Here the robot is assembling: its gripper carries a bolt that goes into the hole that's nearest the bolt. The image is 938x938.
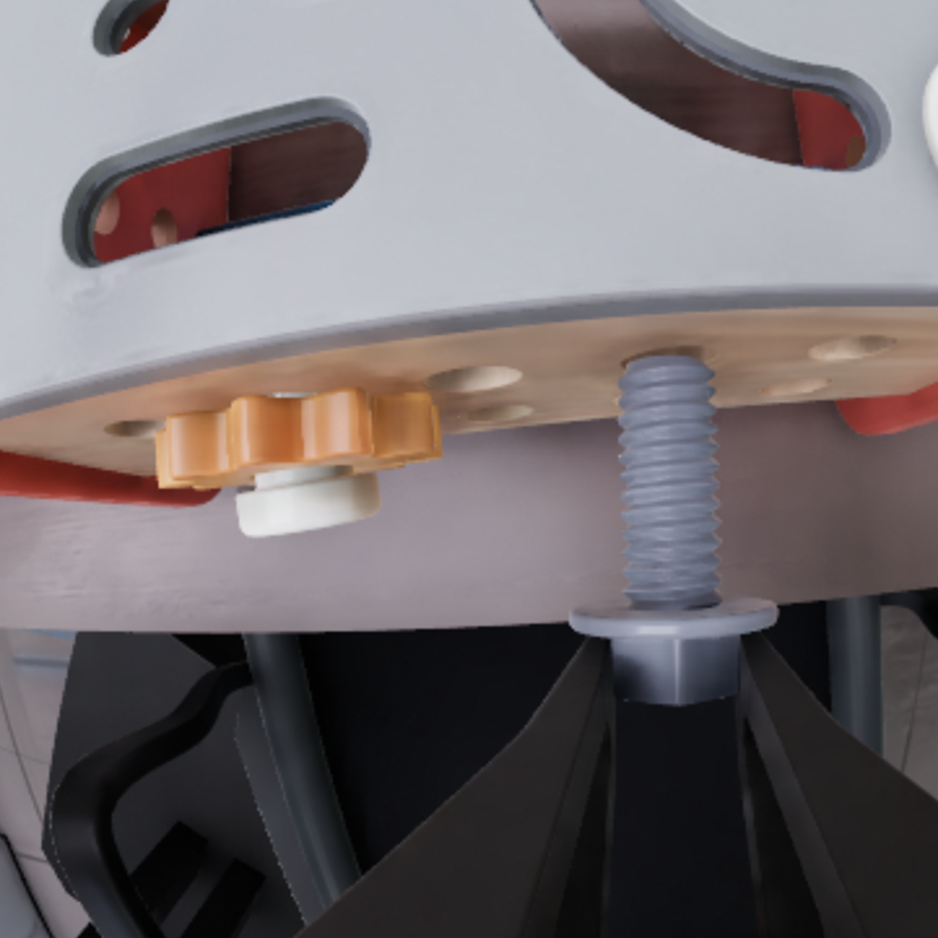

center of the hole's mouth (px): (669, 359)
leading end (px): (668, 365)
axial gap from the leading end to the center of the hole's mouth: 3 mm
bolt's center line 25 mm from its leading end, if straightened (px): (687, 519)
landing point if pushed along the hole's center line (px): (666, 345)
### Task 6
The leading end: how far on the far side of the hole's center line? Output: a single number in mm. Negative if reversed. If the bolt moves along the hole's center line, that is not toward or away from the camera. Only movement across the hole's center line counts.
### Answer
-10
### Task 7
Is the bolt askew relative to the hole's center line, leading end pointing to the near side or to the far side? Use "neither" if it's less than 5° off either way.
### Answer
neither
